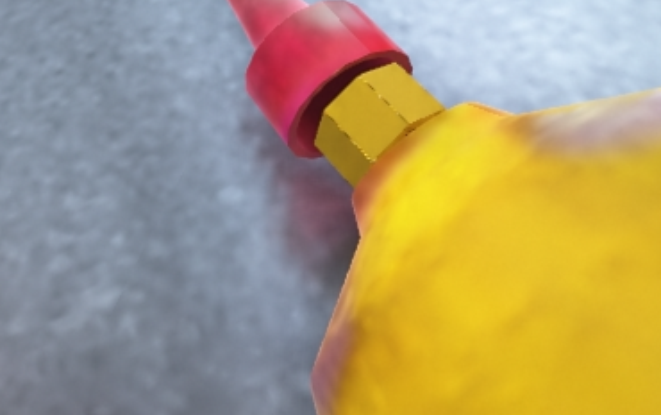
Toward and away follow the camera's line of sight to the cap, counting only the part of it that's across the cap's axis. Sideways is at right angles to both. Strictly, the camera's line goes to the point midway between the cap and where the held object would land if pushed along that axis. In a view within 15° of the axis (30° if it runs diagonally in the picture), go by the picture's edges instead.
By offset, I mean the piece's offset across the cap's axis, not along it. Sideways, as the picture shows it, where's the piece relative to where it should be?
Too far right
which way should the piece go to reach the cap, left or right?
left
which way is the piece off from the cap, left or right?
right
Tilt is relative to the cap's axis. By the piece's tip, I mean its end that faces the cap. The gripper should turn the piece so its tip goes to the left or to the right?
So the tip goes to the right.
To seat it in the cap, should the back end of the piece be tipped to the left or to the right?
left
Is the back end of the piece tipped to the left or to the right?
right
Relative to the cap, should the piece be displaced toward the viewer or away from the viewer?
Away from the viewer
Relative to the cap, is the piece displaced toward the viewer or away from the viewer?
Toward the viewer
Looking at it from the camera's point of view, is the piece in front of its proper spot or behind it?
front
